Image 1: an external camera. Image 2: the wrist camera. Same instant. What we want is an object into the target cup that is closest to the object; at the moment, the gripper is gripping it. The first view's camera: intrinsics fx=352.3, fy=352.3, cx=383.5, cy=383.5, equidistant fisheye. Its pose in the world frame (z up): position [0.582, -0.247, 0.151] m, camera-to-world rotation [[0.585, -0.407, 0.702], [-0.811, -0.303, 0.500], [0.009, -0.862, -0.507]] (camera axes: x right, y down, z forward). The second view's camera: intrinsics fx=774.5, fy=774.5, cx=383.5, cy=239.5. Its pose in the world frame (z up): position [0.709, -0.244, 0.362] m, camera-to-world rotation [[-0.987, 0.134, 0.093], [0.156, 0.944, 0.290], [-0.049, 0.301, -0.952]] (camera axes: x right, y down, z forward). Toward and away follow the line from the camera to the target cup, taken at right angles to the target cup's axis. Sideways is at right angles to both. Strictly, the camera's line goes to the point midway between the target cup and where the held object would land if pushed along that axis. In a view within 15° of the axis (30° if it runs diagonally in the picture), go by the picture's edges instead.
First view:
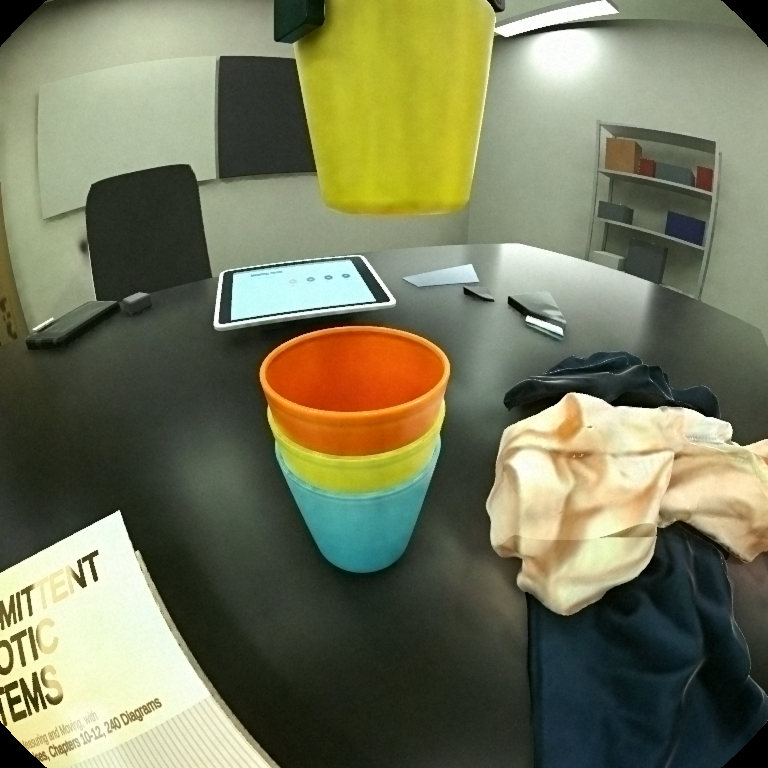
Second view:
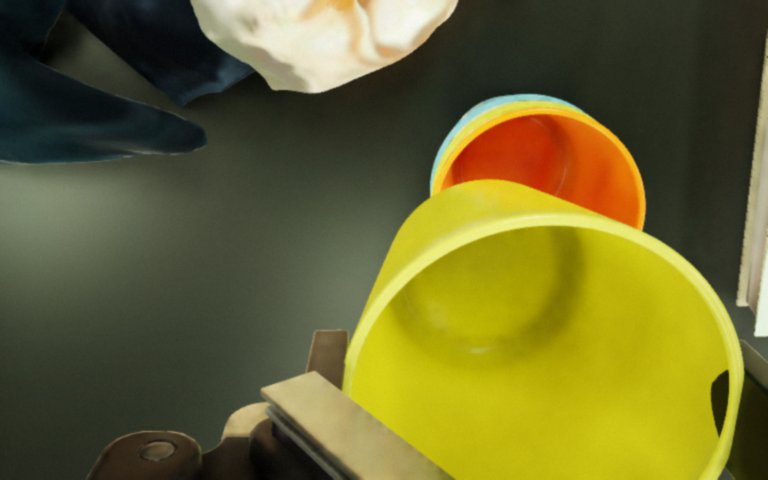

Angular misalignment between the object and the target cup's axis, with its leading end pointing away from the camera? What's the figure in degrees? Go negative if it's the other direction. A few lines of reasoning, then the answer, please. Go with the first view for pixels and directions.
If it were straight, the object would be seen about 88° from end-on
It's seen about 85° from end-on
Its back end leans 88 - 85 = 3° nearer to the camera, so its leading end points further from the camera
Answer: 3

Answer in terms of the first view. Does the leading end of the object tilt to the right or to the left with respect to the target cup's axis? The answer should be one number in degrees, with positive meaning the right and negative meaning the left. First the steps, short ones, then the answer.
Leading end at [395, 209]
50 mm back along its center line: [394, 90]
If it were straight, that would be at [397, 92]
The difference has a component of 3.6 px to the left
At about 2.61 px/mm, that's 3.6 / 2.61 = 1.4 mm
Its back end leans asin(1.4 / 50) = 2° that way, so its leading end points to the right
Answer: 2

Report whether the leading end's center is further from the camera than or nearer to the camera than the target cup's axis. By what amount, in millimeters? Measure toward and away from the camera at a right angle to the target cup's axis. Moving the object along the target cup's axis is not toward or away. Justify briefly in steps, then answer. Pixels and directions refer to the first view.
The first view: leading end at [395, 209], target cup at [354, 359]
The second view: leading end at [482, 271], target cup at [537, 214]
Let g be the gap along the axis, d the offset away from the first view's camera, and s the offset to the right in the first view
s ≈ 16.6 mm
In the first view it looks 60.1 mm out along the axis: 0.9 g + 0.44 d - 0.03 s = 60.1
In the second view it looks -21.4 mm across the axis (right is positive): -0.96 d - 0.29 s = -21.4
Solving: g = 58.9 mm, d = 17.3 mm
Answer: 17.3 mm further

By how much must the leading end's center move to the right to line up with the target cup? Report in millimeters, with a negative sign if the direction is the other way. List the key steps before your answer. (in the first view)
Leading end at [395, 209], target cup at [354, 359]
Gap along the axis ≈ 59.0 mm
Pushed straight in, it lands at [393, 342]
Its miss has a component of 38.7 px to the right
Scale that way ≈ 2.33 px/mm
Offset = 38.7 / 2.33 = 16.6 mm
Answer: -16.6
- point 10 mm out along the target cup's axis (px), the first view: [353, 337]
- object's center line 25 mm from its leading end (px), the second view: [495, 301]
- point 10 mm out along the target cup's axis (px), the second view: [541, 222]
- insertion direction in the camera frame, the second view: [0.05, -0.30, 0.95]
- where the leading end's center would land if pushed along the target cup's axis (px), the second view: [471, 216]
